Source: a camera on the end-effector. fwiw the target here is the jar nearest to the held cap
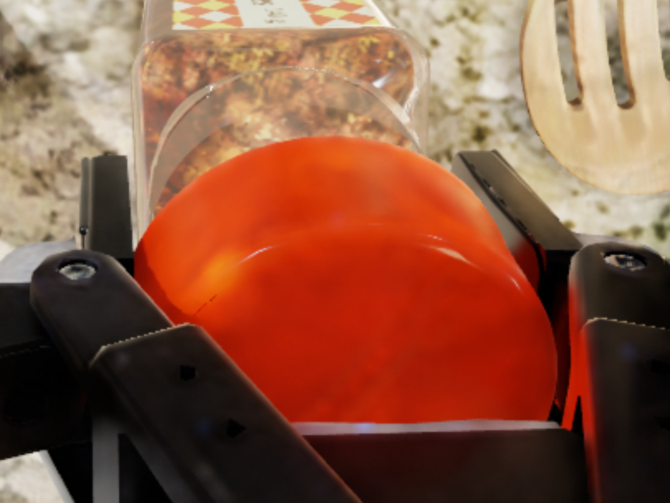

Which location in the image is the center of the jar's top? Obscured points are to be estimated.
[301, 251]
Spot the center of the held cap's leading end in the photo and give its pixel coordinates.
[312, 305]
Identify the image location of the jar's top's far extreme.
[338, 379]
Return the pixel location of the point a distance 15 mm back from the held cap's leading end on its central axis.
[333, 372]
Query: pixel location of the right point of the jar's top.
[455, 210]
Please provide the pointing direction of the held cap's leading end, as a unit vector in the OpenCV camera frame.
[-0.02, -0.43, 0.90]
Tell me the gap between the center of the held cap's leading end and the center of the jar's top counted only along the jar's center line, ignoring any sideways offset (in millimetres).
17.6
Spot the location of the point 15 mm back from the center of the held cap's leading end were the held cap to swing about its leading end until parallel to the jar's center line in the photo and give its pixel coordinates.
[328, 361]
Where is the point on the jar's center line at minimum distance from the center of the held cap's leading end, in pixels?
[317, 305]
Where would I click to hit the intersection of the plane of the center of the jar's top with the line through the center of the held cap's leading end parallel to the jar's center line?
[297, 251]
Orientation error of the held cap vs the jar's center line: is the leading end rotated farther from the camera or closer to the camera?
closer
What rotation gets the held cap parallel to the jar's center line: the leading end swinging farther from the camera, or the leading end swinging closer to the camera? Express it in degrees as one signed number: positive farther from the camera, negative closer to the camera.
7
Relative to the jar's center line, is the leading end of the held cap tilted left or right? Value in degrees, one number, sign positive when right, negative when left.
-1
